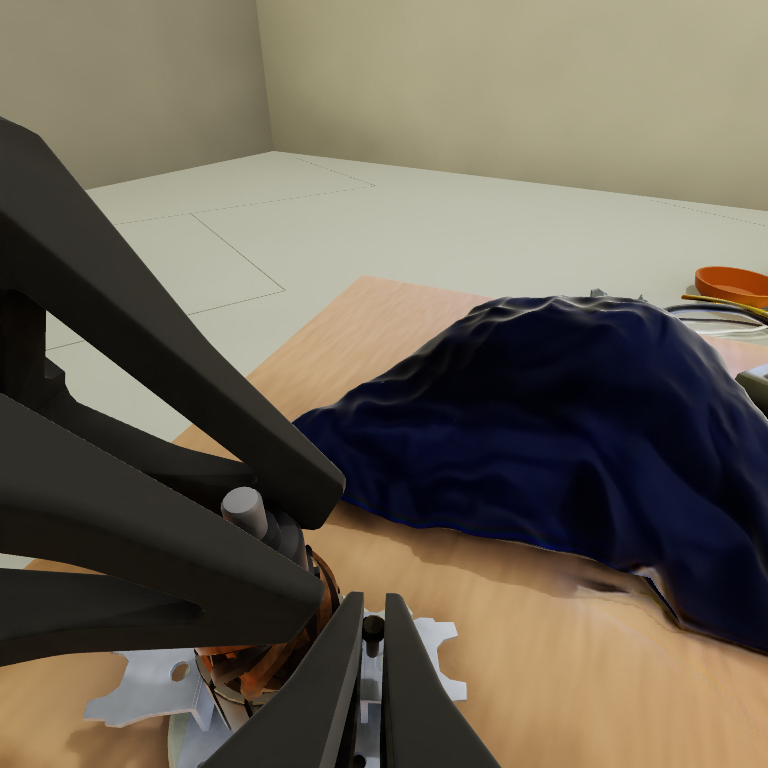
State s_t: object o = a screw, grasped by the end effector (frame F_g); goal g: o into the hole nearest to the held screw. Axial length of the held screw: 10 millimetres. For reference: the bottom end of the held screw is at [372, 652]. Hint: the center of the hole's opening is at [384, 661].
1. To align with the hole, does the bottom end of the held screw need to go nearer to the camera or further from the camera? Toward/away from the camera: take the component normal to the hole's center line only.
further

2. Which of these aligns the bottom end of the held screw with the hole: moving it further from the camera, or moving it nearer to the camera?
further

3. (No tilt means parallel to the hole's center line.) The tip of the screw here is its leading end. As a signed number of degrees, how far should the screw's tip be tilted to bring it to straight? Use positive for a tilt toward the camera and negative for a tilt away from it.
-6°

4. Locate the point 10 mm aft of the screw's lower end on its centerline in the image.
[373, 624]

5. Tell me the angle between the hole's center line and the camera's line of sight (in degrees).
23 degrees

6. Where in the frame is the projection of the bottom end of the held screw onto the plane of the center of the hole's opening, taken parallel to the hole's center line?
[372, 669]
